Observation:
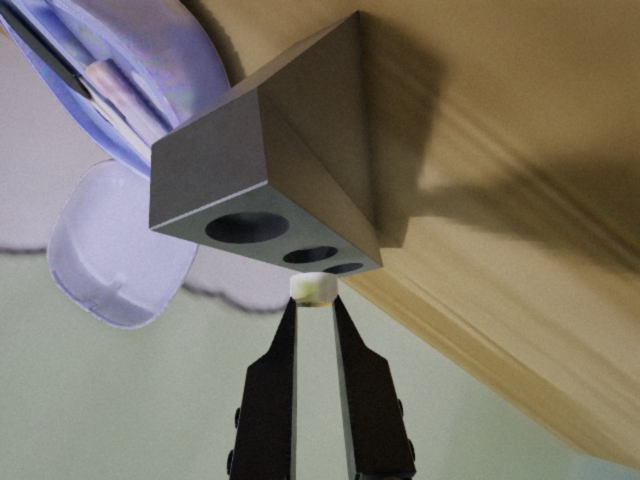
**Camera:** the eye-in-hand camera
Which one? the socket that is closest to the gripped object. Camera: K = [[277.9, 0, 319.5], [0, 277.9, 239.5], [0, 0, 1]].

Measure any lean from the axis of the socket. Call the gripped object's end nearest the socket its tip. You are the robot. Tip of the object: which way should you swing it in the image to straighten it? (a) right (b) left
b
